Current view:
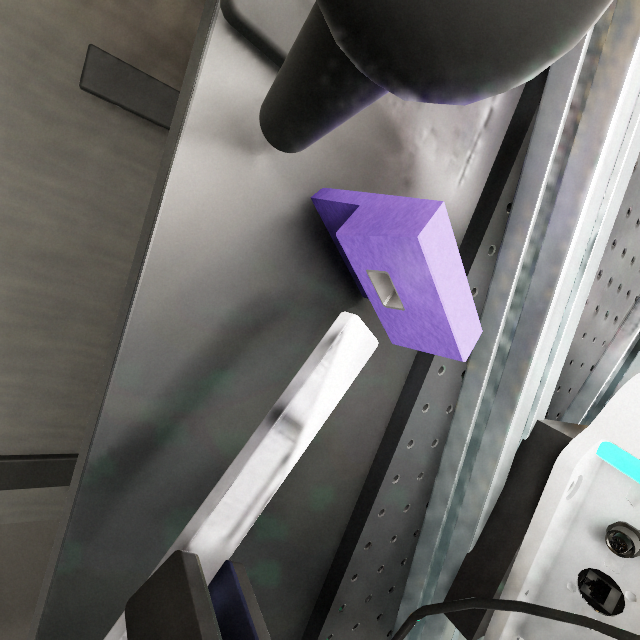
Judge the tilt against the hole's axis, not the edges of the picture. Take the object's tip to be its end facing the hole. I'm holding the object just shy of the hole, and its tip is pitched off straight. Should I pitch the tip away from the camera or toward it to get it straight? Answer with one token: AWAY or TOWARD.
AWAY
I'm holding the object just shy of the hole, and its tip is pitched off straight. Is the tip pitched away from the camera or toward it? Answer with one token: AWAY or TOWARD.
TOWARD
